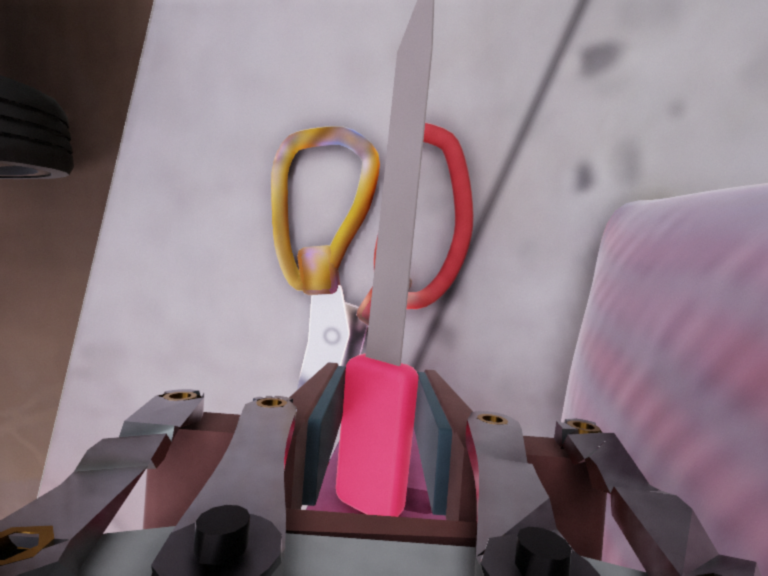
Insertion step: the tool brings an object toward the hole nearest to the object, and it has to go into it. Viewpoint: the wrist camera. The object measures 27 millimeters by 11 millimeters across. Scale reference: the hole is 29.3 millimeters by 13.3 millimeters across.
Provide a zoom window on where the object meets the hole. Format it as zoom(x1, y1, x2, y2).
zoom(220, 246, 550, 576)
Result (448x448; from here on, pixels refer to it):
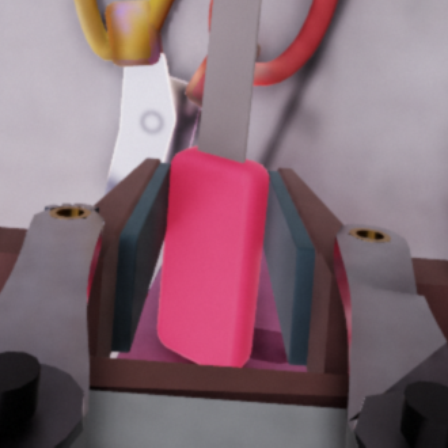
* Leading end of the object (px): (202, 354)
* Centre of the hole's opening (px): (240, 340)
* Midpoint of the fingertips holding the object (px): (216, 203)
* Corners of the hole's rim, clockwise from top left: (196, 317), (290, 333), (289, 365), (187, 347)
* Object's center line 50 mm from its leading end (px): (217, 184)
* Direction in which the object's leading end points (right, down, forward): [-0.09, 0.99, 0.14]
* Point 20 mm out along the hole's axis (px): (246, 279)
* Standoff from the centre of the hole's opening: 1.1 mm
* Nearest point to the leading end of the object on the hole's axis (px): (240, 337)
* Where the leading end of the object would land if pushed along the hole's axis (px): (201, 357)

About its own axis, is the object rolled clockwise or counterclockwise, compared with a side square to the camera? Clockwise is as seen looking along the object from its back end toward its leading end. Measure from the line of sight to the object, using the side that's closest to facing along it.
Clockwise

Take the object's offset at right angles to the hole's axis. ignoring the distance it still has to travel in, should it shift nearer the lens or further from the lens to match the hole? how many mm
further from the lens, 8.6 mm

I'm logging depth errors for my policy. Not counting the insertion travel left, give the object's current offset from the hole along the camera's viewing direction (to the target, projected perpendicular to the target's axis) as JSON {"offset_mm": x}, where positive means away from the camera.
{"offset_mm": -8.6}

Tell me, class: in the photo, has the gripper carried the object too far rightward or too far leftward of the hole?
It has carried it too far leftward.

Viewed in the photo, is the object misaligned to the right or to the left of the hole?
Left

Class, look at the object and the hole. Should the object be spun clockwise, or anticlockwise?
anticlockwise

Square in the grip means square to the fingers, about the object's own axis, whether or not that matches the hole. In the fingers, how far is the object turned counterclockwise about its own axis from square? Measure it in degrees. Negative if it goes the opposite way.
-30.4

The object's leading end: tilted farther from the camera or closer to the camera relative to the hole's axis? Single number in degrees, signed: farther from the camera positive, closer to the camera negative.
-2.4

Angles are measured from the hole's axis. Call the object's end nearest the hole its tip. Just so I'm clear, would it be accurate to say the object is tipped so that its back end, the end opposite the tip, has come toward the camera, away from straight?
No
